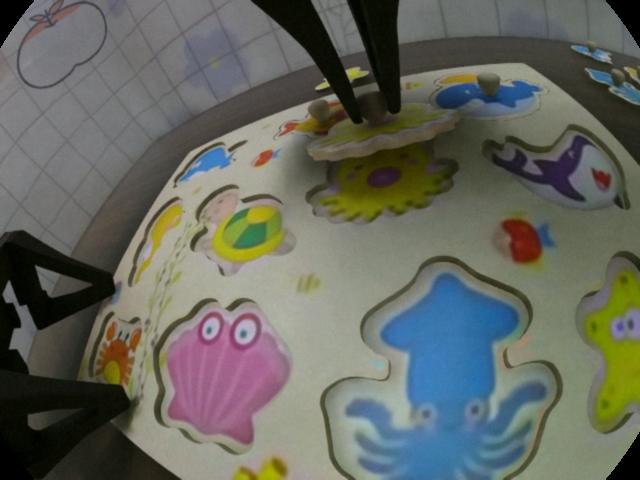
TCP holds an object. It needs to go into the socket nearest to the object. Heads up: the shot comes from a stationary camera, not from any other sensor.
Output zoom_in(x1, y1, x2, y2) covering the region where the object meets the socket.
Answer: zoom_in(280, 40, 540, 300)
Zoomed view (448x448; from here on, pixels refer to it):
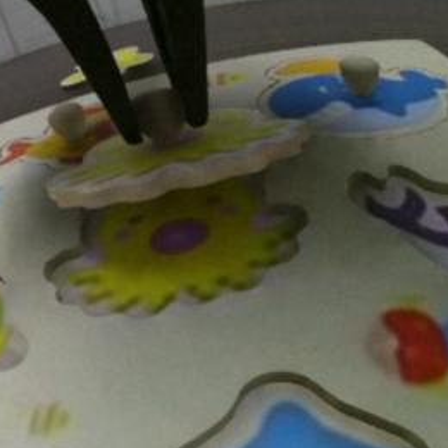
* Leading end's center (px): (175, 154)
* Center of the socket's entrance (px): (170, 224)
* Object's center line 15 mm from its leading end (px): (156, 93)
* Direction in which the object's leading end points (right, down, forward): [0.35, 0.76, 0.55]
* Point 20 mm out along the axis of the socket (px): (147, 149)
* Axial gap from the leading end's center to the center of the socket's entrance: 11.3 mm
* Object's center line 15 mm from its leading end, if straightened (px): (158, 97)
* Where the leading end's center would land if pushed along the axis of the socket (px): (186, 193)
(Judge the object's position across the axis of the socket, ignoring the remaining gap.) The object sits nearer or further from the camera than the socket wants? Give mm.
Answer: Further, 10.6 mm.
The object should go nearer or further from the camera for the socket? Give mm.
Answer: Nearer, 10.6 mm.
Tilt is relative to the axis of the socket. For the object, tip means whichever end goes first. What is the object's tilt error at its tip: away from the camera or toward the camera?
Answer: The tip is off by 14° toward the camera.
